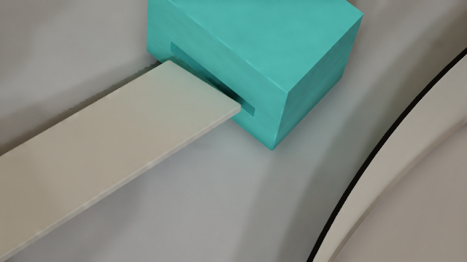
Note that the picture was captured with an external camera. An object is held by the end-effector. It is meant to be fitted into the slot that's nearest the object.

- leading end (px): [205, 84]
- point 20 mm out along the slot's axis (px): [177, 113]
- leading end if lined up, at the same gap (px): [202, 88]
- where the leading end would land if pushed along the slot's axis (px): [215, 74]
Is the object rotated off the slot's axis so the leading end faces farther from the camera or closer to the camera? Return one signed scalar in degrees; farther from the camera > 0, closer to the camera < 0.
+13.8
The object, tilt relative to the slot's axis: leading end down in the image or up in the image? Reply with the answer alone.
down
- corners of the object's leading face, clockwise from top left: [170, 58], [242, 104], [241, 111], [170, 64]
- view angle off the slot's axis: 67.4 degrees
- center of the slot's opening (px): [212, 78]
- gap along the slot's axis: 5.8 mm
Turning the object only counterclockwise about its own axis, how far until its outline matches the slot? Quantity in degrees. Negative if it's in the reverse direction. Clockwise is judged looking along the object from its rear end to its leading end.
-17.1
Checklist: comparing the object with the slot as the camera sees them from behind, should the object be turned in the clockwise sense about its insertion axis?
Yes
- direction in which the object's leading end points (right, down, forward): [0.69, -0.44, 0.58]
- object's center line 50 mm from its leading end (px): [107, 143]
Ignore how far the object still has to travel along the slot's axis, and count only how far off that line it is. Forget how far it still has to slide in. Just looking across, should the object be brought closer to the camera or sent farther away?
farther away
